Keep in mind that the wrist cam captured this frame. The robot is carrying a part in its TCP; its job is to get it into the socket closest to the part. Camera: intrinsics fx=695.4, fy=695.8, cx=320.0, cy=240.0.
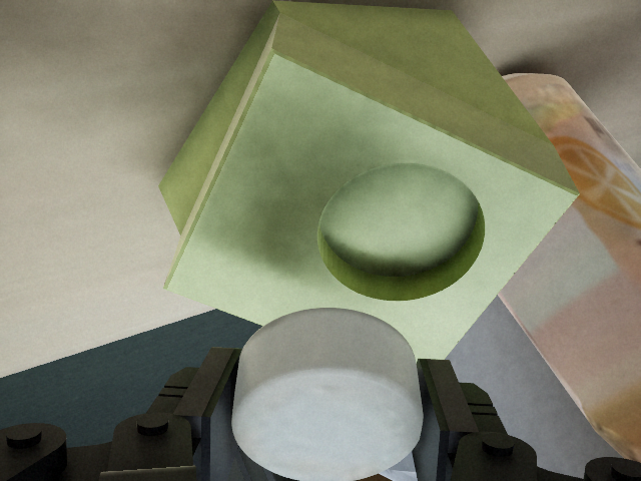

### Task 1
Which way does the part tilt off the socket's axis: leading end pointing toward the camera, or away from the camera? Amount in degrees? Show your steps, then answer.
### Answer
Leading end at (326, 368)
10 mm back along its center line: (327, 405)
If it were straight, that would be at (326, 403)
The difference has a component of 2.7 px away from the camera
At about 3.3 px/mm, that's 2.7 / 3.3 = 0.8 mm
Its rear end leans asin(0.8 / 10) = 5° that way, so its leading end points toward the camera
Answer: Toward, 5 degrees

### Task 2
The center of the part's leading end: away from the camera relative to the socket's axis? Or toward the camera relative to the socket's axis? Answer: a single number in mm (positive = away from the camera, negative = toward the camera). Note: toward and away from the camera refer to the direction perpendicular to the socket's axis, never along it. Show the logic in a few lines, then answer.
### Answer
Leading end at (326, 368), socket at (400, 236)
Gap along the axis ≈ 29.2 mm
Pushed straight in, it lands at (328, 285)
Its miss has a component of 45.6 px away from the camera
Scale that way ≈ 3.24 px/mm
Offset = 45.6 / 3.24 = 14.1 mm
Answer: 14.1

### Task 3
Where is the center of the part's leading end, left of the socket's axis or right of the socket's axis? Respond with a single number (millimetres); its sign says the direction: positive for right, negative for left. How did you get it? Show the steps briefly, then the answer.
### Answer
Leading end at (326, 368), socket at (400, 236)
Gap along the axis ≈ 29.2 mm
Pushed straight in, it lands at (328, 285)
Its miss has a component of 73.5 px left
Scale that way ≈ 4.05 px/mm
Offset = 73.5 / 4.05 = 18.1 mm
Answer: -18.1

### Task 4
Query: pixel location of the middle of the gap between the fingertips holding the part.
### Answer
(327, 404)

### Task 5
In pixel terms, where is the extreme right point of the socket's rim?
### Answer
(485, 233)

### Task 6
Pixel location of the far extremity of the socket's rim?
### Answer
(400, 301)
